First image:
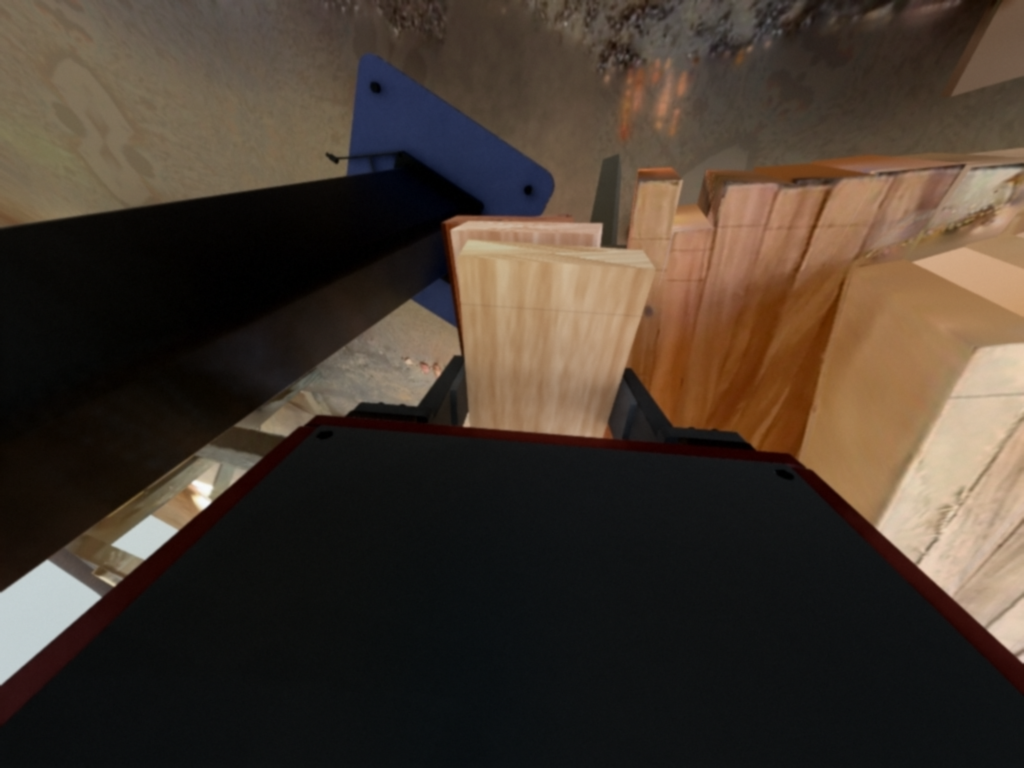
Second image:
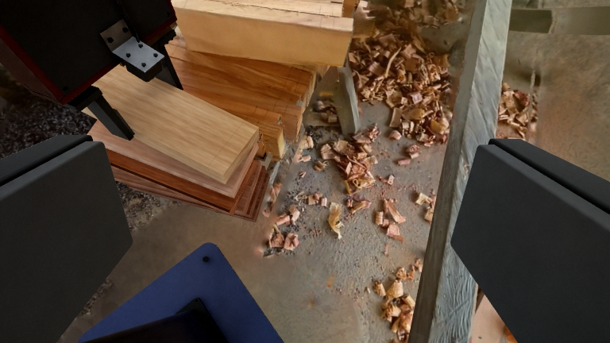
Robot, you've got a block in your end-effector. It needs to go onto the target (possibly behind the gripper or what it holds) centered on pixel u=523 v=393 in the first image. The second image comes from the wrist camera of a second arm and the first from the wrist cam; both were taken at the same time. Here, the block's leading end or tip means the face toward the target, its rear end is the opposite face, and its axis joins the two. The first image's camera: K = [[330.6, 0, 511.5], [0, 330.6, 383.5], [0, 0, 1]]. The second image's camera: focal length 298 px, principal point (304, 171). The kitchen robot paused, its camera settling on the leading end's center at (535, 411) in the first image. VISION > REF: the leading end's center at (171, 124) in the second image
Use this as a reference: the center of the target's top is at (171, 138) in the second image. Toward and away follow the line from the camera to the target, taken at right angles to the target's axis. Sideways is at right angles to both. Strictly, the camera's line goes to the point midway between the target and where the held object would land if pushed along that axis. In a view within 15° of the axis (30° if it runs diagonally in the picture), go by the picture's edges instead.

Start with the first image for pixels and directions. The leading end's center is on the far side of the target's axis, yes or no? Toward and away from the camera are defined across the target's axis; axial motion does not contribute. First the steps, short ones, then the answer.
The first image: leading end at (535, 411), target at (523, 393)
The second image: leading end at (171, 124), target at (171, 138)
Let g be the gap along the axis, d the offset away from the first image's camera, and s the offset to the right in the first image
s ≈ 11.6 mm
In the first image it looks 6.9 mm out along the axis: 0.66 g + 0.75 d - 0.03 s = 6.9
In the second image it looks 12.5 mm out along the axis: 0.56 g - 0.83 d + 0.08 s = 12.5
Solving: g = 15.2 mm, d = -3.7 mm
So: no
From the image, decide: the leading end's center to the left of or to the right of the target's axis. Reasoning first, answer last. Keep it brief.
Leading end at (535, 411), target at (523, 393)
Gap along the axis ≈ 15.2 mm
Pushed straight on, it lands at (541, 396)
Its miss has a component of 17.7 px right
Scale that way ≈ 1.53 px/mm
Offset = 17.7 / 1.53 = 11.6 mm
So: right
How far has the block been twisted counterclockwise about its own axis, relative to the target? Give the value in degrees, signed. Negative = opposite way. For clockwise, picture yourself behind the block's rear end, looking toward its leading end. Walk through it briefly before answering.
Across its leading end, its midline runs from (476, 406) to (596, 416)
Matched to the target, that would run from (476, 409) to (597, 412)
So it's rolled about 5° clockwise
So: -5
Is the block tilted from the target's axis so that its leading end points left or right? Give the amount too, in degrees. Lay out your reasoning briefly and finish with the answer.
Leading end at (535, 411)
10 mm back along its center line: (535, 422)
If it were straight, that would be at (531, 421)
The difference has a component of 3.9 px right
At about 1.69 px/mm, that's 3.9 / 1.69 = 2.3 mm
Its rear end leans asin(2.3 / 10) = 13° that way, so its leading end points left
So: left, 13°
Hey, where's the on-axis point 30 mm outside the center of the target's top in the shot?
(509, 423)
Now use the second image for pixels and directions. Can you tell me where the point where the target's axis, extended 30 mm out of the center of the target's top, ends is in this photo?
(160, 127)
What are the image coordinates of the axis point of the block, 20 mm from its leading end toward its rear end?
(166, 113)
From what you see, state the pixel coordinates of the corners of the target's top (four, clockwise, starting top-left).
(118, 89), (256, 140), (230, 194), (84, 137)
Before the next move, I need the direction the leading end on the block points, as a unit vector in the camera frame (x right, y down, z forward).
[-0.15, 0.50, 0.85]
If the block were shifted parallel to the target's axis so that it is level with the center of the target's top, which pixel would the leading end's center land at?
(176, 130)
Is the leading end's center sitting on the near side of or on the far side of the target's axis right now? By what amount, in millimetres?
far side, 5.1 mm
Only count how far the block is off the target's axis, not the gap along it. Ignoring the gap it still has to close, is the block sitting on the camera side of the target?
No
